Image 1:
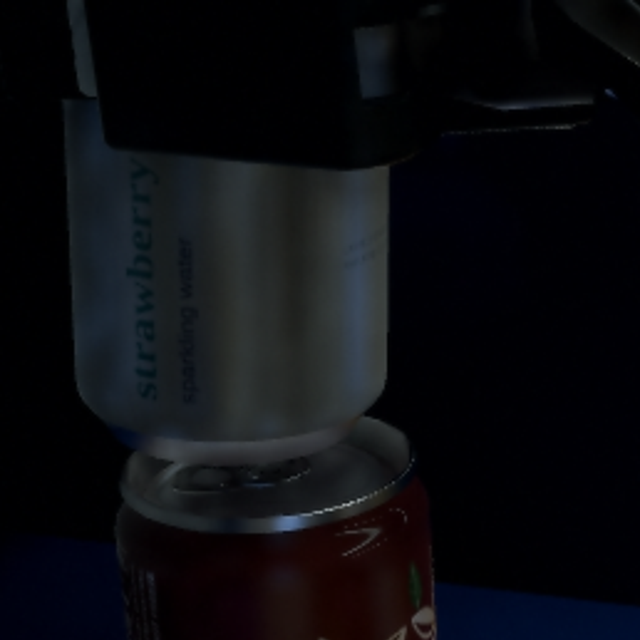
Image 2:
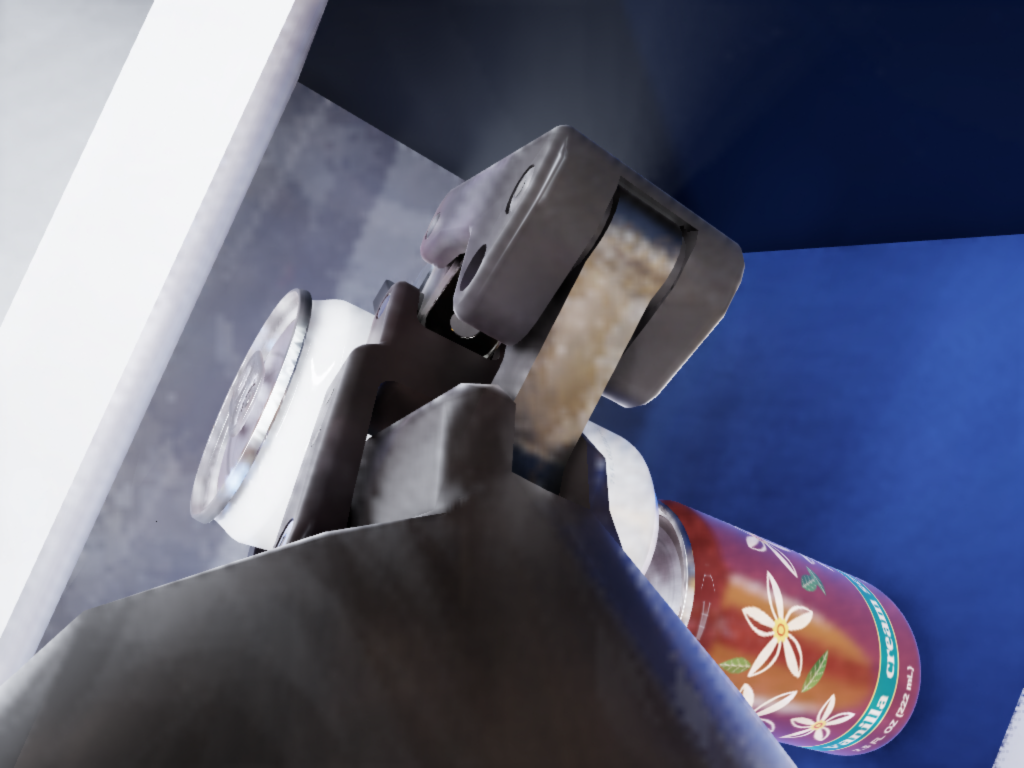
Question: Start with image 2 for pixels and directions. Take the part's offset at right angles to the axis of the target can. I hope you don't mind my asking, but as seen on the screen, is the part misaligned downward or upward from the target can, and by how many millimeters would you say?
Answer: Upward, 12.5 mm

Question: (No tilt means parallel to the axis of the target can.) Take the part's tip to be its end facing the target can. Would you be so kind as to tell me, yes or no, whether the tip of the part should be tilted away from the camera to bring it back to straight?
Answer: No

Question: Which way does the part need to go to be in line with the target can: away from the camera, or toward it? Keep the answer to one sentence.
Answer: It needs to go toward the camera.
